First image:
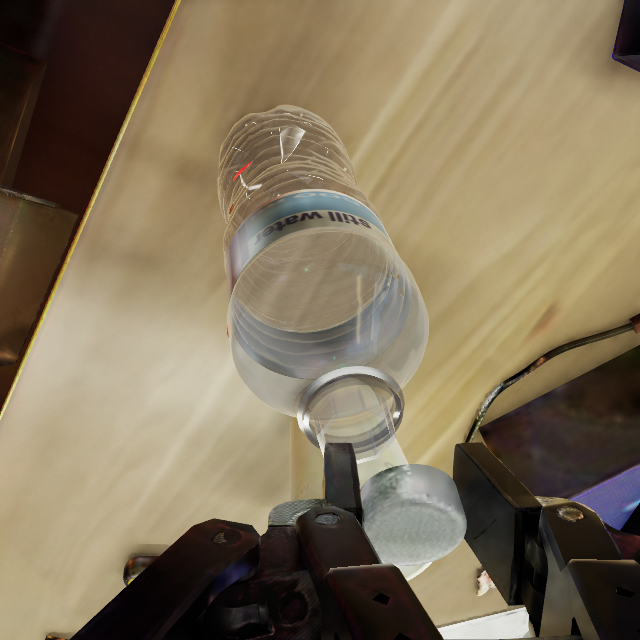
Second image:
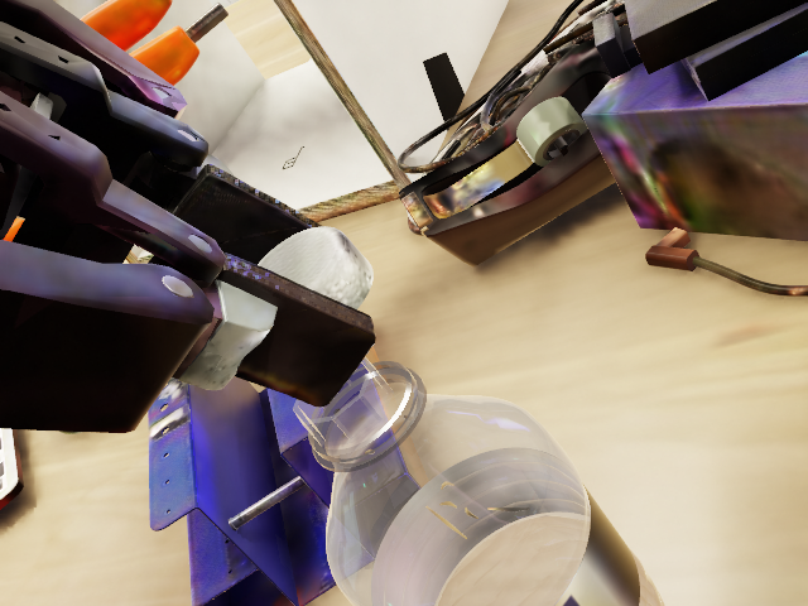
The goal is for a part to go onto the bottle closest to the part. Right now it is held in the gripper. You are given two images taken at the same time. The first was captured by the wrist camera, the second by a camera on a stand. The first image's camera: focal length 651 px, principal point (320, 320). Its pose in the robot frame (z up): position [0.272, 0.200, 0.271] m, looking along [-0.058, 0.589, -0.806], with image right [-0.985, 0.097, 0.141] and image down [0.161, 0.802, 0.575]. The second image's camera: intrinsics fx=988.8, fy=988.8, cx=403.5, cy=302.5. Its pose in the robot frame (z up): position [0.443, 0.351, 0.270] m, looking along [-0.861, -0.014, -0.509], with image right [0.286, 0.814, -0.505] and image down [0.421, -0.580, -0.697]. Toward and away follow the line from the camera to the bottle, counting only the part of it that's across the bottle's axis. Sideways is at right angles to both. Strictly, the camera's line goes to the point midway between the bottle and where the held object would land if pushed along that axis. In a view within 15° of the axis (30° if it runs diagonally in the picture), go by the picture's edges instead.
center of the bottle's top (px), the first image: (357, 437)
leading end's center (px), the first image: (406, 499)
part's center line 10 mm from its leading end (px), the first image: (414, 533)
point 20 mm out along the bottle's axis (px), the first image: (373, 498)
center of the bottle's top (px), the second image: (333, 388)
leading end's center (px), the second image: (322, 299)
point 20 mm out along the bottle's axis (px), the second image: (281, 326)
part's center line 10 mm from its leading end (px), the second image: (297, 268)
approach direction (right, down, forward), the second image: [0.51, 0.70, 0.51]
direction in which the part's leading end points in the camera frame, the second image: [0.48, 0.66, 0.57]
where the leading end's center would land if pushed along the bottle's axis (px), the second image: (357, 344)
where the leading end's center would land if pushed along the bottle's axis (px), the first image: (393, 455)

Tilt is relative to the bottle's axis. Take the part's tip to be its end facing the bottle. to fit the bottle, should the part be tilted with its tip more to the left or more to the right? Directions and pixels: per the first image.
left

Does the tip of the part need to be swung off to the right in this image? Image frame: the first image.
No.

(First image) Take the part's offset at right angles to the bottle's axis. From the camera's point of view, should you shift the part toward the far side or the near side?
The near side
